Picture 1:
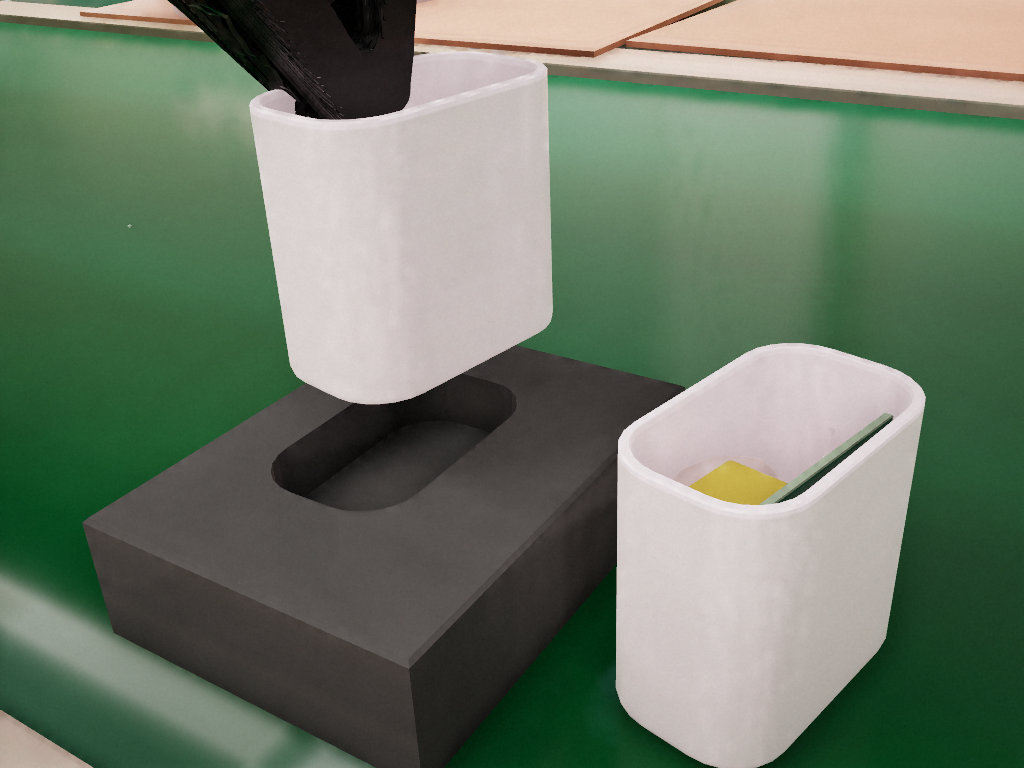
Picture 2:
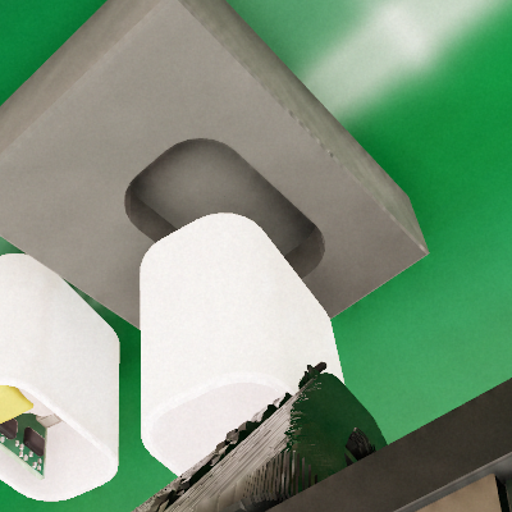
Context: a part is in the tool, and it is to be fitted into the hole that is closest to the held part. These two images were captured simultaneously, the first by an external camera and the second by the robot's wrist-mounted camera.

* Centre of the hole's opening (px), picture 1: (399, 432)
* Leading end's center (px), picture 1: (426, 341)
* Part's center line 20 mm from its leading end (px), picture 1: (416, 225)
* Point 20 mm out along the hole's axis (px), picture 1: (388, 325)
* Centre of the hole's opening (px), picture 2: (228, 227)
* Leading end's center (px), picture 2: (239, 298)
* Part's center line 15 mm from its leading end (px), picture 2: (245, 350)
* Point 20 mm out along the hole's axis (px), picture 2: (236, 290)
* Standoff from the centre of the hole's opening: 16 mm
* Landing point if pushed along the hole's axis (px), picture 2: (233, 249)
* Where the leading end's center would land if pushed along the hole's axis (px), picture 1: (434, 423)
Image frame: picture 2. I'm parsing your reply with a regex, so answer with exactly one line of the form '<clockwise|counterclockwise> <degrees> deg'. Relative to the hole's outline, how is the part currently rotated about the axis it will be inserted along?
clockwise 10.1 deg
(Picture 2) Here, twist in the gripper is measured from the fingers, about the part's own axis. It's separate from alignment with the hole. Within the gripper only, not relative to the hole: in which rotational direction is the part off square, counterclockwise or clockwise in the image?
Clockwise
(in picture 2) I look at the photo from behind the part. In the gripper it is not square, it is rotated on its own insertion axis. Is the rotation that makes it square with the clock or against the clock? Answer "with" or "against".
against
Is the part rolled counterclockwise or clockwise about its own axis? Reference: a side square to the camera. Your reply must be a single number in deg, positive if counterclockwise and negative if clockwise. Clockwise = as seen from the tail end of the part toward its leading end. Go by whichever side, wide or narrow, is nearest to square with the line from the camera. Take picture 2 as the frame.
+26.4
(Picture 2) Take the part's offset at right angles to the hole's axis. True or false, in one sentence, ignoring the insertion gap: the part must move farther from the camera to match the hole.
False, it must not move farther from the camera.
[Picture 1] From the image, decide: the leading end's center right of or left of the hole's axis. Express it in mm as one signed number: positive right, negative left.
+6
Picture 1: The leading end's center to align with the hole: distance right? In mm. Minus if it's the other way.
-6
